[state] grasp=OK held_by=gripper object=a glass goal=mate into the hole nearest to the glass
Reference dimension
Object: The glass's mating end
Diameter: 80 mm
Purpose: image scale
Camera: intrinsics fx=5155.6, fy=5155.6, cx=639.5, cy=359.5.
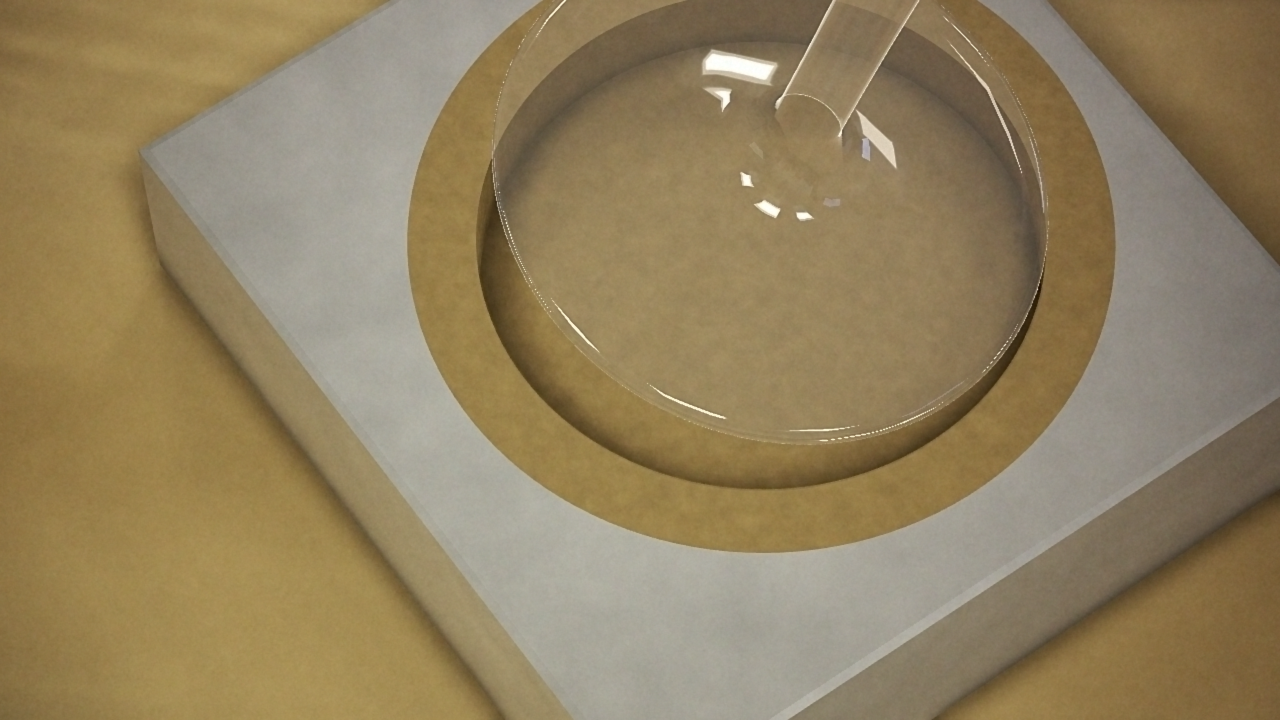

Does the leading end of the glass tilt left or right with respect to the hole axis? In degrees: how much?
Left, 14°
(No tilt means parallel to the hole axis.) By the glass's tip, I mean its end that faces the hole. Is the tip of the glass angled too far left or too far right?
Too far left
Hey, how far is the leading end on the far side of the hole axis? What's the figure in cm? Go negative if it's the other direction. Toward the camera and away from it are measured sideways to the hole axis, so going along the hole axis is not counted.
0.11
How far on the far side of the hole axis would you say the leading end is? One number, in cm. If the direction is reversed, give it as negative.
0.11
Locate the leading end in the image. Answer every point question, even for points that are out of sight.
(771, 184)
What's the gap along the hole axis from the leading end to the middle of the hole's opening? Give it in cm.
1.23 cm
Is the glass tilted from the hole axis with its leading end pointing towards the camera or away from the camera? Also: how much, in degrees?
Away, 2°
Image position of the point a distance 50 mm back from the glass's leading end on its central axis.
(870, 12)
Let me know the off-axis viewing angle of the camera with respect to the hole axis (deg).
29°
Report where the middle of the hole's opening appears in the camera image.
(761, 234)
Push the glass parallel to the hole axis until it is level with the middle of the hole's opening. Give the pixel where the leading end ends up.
(770, 227)
